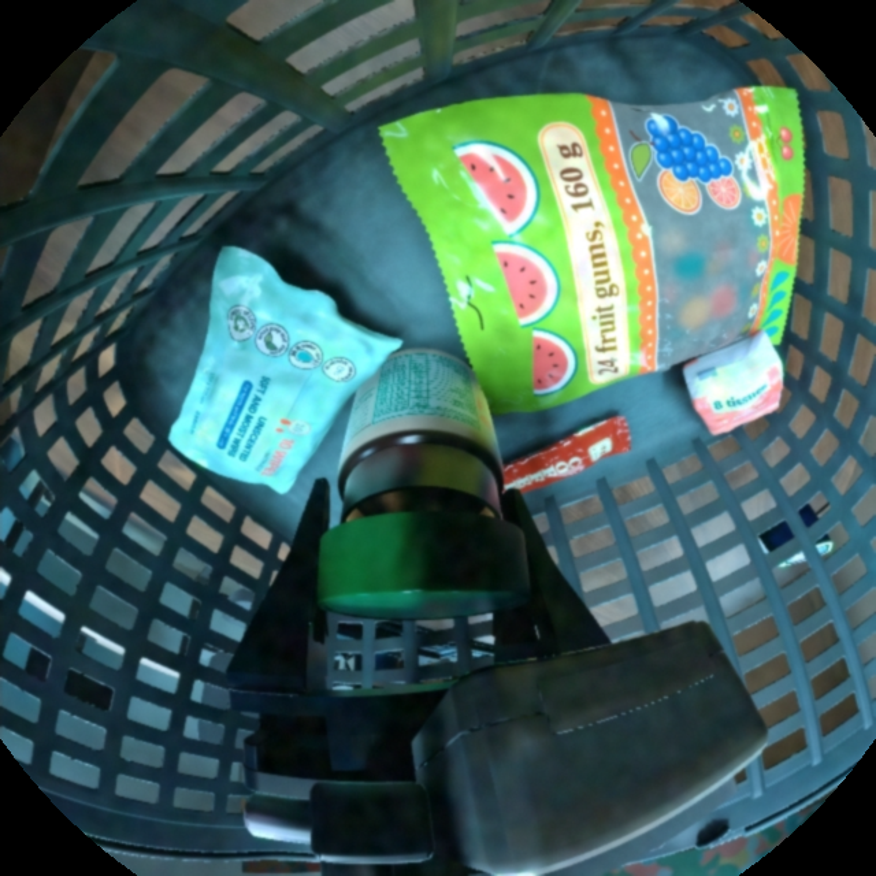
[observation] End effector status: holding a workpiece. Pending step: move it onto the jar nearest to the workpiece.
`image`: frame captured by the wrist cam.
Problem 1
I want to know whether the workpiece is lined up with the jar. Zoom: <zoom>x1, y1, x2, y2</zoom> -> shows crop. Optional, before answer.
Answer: <zoom>250, 390, 560, 700</zoom>
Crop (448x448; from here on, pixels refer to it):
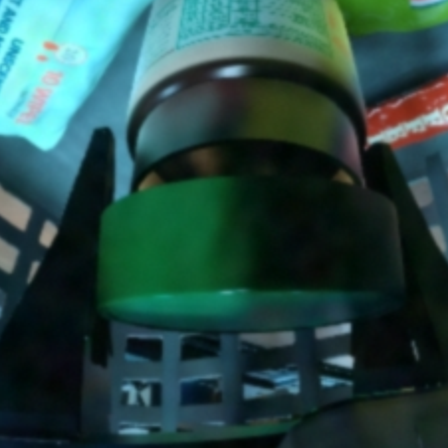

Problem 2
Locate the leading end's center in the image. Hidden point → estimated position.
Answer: [248, 230]

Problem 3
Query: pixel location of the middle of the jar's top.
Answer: [247, 214]

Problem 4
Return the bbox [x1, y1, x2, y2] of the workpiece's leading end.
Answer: [101, 174, 395, 264]

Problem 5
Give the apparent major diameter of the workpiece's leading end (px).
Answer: 294 px

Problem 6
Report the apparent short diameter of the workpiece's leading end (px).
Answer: 90 px

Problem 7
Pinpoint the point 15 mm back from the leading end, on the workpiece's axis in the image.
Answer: [251, 294]

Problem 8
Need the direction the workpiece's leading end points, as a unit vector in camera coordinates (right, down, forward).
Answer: [-0.05, -0.83, 0.56]

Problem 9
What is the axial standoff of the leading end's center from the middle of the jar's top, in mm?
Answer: 8.5 mm

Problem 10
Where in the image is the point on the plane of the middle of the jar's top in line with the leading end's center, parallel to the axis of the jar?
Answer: [248, 200]

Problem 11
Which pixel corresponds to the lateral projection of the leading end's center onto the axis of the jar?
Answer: [248, 244]

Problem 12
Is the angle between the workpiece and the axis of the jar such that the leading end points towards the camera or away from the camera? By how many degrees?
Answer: towards, 13°

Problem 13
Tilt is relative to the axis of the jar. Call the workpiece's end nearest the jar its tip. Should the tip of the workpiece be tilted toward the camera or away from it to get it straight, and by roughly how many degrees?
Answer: Away from the camera, 13°

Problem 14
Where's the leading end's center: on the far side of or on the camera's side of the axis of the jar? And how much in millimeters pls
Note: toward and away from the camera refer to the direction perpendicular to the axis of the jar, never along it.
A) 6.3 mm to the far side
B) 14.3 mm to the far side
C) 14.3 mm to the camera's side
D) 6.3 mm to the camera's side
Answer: D

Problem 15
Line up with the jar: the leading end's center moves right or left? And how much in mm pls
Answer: left, 0.2 mm
